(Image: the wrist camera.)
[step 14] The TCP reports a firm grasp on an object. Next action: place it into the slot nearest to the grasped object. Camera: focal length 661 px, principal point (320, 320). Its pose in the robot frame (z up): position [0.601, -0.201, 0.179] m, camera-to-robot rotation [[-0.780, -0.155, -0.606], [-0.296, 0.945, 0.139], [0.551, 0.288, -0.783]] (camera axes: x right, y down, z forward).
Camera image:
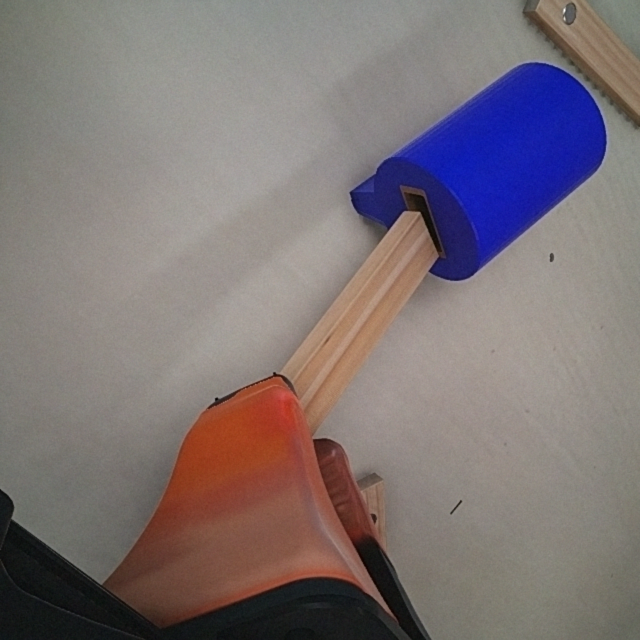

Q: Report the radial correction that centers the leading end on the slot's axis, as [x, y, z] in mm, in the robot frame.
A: [2.1, -1.9, 0.0]
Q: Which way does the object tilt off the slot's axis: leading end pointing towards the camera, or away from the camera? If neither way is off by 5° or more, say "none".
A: away
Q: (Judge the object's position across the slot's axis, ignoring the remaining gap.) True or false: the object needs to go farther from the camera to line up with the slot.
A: False
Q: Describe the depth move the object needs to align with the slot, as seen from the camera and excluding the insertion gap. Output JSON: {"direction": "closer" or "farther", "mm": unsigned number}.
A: {"direction": "closer", "mm": 1.6}
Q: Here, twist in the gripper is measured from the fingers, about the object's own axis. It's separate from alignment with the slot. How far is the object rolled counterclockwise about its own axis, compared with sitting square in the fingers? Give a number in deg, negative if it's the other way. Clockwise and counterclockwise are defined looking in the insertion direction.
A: -1
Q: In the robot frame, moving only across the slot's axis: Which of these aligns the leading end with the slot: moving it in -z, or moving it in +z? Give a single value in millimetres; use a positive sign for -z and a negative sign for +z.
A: 0.0
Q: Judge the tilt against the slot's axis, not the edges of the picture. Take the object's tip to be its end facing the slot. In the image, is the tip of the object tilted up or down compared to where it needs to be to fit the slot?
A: up
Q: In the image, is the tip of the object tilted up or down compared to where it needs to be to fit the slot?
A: up
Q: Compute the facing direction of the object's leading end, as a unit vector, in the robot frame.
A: [-0.58, -0.78, -0.24]
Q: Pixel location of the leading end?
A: (422, 233)
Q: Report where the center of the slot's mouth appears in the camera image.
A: (423, 222)
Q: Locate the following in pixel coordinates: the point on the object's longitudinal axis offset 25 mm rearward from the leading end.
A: (378, 292)
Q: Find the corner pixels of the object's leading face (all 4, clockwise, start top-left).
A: (403, 210), (421, 211), (440, 255), (422, 254)
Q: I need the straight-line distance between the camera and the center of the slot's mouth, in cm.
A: 19.8 cm
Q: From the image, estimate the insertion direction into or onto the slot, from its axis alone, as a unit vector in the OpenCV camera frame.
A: [0.75, -0.59, 0.31]
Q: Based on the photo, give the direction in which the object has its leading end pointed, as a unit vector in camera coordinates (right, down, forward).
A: [0.55, -0.72, 0.43]
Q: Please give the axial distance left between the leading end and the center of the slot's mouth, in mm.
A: 1.6
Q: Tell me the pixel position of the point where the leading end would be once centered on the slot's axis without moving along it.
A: (419, 225)
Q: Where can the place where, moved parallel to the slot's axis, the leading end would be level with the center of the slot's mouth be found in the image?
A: (425, 230)
